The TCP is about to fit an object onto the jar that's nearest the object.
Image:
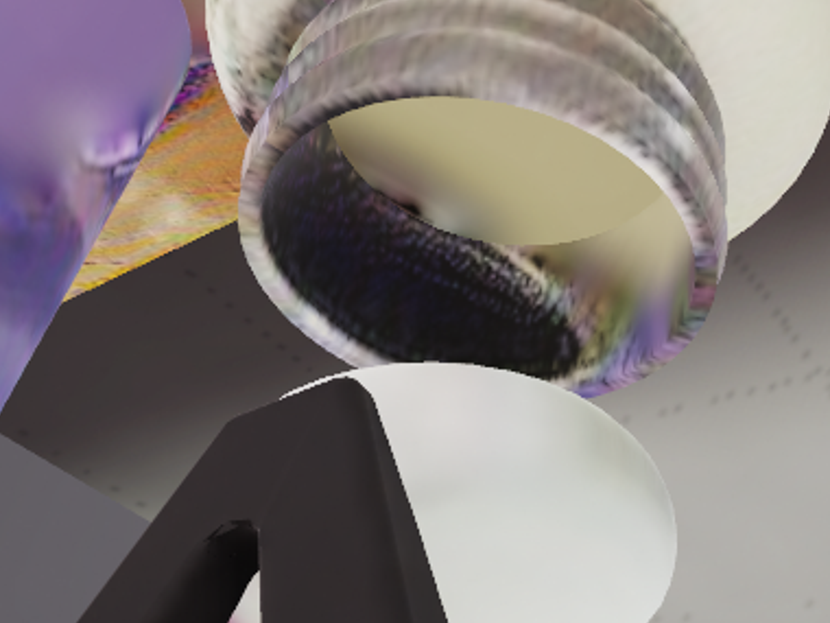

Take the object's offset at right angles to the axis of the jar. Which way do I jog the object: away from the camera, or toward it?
toward
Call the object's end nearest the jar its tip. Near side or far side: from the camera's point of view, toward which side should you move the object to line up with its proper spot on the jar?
Near side
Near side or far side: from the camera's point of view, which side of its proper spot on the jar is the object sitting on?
Far side
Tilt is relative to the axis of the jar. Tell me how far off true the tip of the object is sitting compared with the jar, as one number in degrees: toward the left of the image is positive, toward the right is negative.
8°
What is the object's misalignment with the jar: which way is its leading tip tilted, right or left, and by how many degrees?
Left, 8 degrees
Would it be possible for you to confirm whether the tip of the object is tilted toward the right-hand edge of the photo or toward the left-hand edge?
It is tilted toward the left-hand edge.
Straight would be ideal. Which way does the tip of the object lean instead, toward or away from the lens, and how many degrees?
Away from the lens, 7°
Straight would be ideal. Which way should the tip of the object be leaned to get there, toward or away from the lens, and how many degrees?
Toward the lens, 7°
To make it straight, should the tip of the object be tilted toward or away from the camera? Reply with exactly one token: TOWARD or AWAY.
TOWARD
